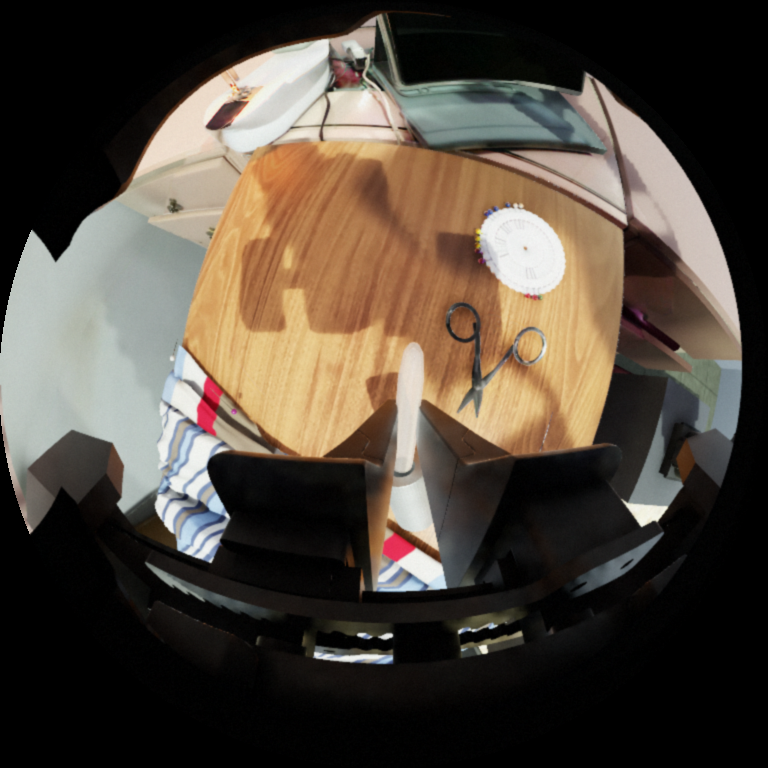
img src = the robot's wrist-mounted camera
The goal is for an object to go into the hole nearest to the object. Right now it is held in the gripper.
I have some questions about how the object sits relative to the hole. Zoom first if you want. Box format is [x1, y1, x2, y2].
[340, 390, 440, 490]
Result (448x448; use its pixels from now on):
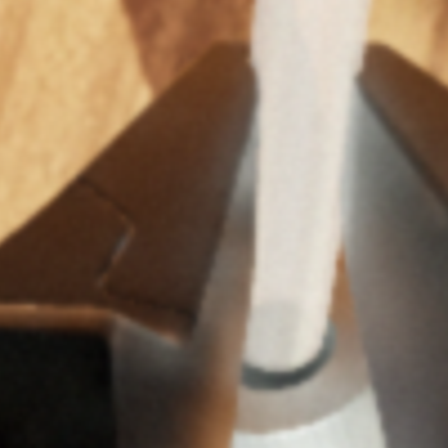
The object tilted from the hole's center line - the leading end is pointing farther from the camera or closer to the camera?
farther
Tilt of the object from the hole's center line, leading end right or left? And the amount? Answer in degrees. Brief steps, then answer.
Leading end at (276, 331)
30 mm back along its center line: (296, 153)
If it were straight, that would be at (213, 123)
The difference has a component of 69.5 px right
At about 10.63 px/mm, that's 69.5 / 10.63 = 6.5 mm
Its rear end leans asin(6.5 / 30) = 13° that way, so its leading end points left
Answer: 13° left
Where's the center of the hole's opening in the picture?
(277, 344)
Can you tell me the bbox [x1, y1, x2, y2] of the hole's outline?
[218, 300, 336, 390]
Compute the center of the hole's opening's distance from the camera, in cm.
13.6 cm
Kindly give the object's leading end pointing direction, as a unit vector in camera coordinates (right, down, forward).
[-0.01, 0.77, 0.64]
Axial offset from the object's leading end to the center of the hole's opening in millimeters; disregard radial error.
2.2 mm
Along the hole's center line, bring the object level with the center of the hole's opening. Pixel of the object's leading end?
(279, 344)
